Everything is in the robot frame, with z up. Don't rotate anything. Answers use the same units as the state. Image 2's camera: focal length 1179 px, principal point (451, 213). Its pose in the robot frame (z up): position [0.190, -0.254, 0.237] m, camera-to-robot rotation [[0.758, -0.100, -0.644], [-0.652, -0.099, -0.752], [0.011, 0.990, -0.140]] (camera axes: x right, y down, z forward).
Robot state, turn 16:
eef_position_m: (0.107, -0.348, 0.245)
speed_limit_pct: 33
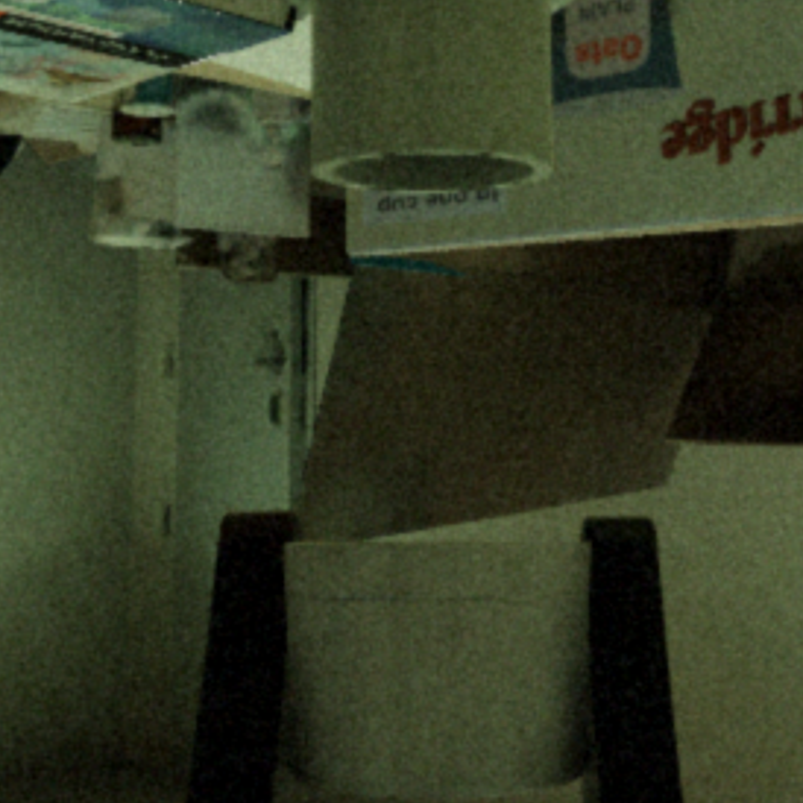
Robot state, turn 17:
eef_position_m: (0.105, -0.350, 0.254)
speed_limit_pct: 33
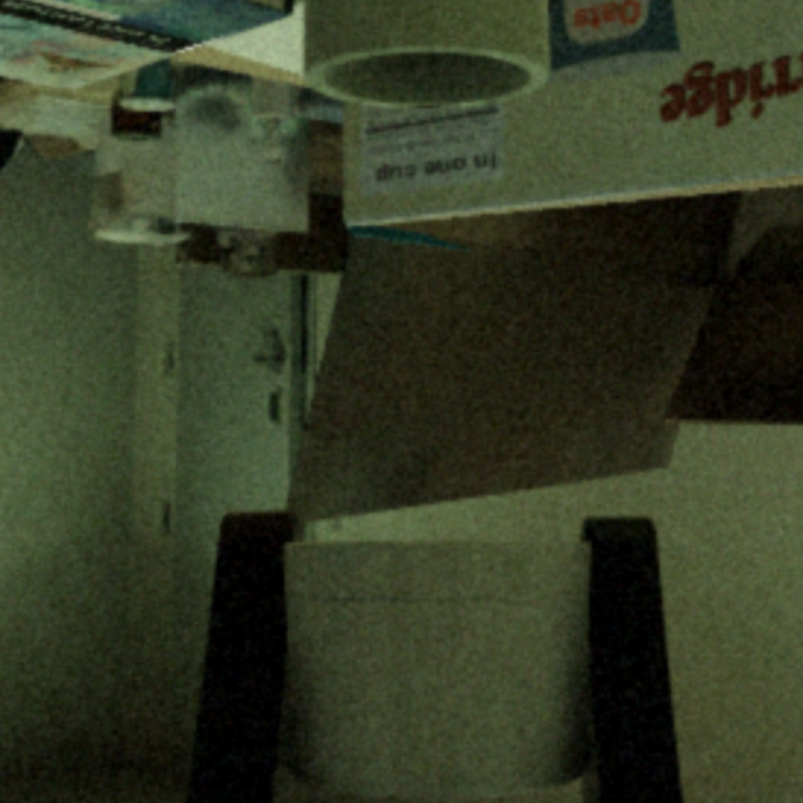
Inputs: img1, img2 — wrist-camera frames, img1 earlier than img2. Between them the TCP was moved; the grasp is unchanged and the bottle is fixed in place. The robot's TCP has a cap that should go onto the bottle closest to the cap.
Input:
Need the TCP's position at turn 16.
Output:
(0.107, -0.348, 0.245)

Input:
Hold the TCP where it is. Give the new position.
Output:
(0.105, -0.350, 0.254)
